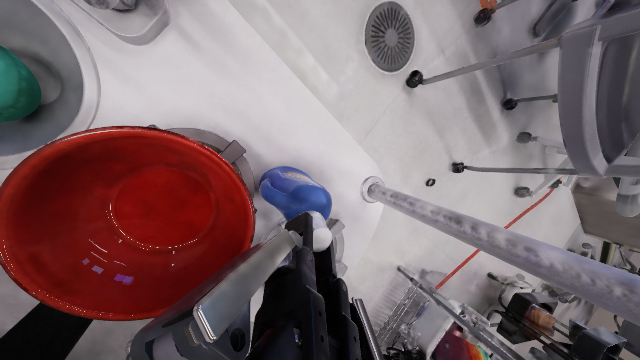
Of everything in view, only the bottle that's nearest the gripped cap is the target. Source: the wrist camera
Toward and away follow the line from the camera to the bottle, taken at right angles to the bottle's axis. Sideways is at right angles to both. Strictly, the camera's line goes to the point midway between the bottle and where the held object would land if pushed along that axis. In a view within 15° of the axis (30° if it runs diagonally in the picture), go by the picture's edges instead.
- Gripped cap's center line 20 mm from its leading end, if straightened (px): [318, 236]
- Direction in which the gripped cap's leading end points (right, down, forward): [-0.38, -0.25, 0.89]
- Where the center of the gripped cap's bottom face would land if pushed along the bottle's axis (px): [303, 218]
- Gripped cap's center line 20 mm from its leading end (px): [318, 237]
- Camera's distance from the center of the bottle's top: 18.7 cm
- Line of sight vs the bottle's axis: 31 degrees
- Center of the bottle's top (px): [314, 212]
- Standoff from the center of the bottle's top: 0.0144 m
